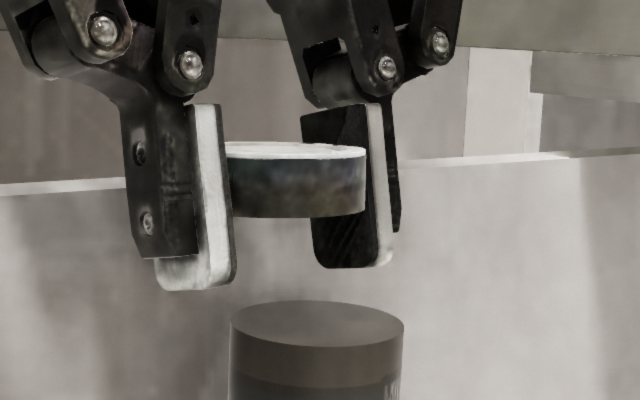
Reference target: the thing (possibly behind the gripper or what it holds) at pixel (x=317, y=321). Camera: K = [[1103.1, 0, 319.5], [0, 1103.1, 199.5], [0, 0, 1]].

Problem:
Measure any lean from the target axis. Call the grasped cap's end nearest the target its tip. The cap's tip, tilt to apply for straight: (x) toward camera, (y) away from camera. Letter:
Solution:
y
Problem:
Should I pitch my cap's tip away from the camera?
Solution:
Yes.
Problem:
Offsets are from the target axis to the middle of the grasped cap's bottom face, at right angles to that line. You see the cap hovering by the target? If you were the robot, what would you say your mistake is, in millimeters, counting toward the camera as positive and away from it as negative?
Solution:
+8.2 mm
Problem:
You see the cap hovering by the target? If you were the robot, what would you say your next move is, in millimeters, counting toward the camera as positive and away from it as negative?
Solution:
-8.2 mm
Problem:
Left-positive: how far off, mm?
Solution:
11.0 mm
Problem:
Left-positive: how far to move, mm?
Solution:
-11.0 mm
